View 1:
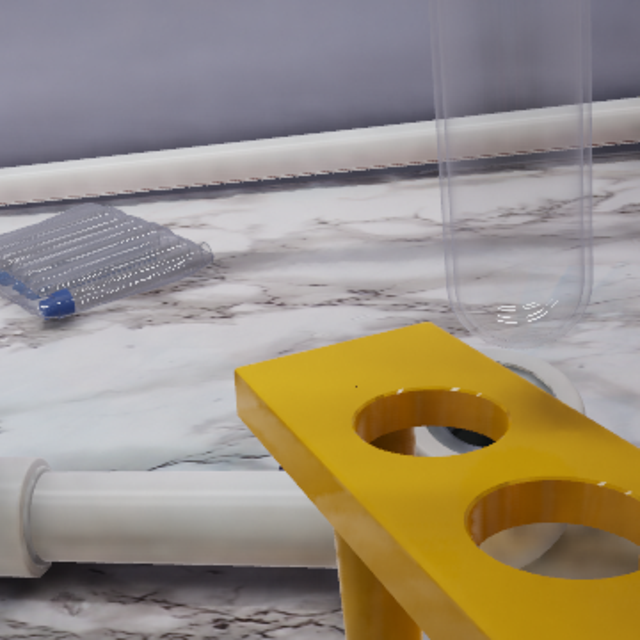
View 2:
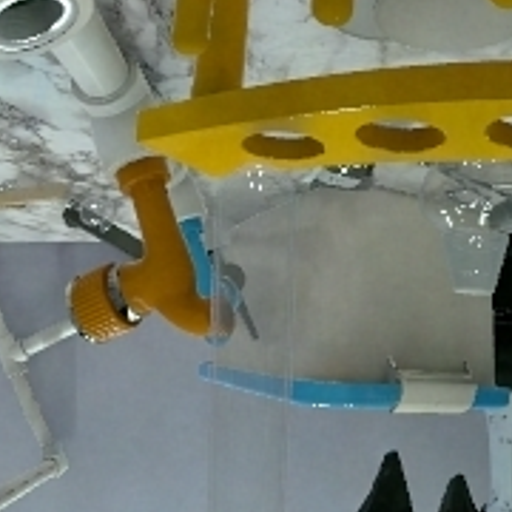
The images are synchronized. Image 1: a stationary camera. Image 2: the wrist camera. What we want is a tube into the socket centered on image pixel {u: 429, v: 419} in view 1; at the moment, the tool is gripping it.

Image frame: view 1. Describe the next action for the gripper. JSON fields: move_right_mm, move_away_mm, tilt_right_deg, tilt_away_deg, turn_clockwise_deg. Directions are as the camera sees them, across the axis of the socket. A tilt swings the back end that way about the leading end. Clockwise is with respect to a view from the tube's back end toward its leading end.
{"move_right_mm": -13.0, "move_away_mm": -6.1, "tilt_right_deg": 1, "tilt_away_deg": 1, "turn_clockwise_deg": 0}
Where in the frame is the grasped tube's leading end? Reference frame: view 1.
(520, 343)
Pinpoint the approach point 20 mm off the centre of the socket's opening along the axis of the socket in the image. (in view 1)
(422, 296)
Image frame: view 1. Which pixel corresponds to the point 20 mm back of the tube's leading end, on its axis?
(515, 214)
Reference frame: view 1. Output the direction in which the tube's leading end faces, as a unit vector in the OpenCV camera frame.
[0.19, 0.92, 0.36]
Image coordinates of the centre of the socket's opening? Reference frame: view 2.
(283, 147)
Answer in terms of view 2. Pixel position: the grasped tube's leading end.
(258, 164)
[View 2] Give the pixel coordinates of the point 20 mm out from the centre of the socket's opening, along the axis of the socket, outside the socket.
(278, 219)
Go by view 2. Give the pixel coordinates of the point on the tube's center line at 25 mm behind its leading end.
(254, 266)
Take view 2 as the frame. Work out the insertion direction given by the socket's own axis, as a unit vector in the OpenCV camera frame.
[0.06, -0.99, -0.10]
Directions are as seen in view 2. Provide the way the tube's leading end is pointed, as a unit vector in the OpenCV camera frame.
[0.04, -0.99, -0.11]
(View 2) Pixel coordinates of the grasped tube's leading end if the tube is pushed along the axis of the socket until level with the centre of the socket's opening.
(260, 128)
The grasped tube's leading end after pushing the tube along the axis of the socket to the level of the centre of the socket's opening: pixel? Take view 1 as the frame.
(521, 400)
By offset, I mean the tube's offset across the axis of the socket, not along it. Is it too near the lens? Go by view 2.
Yes
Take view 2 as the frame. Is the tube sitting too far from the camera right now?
No
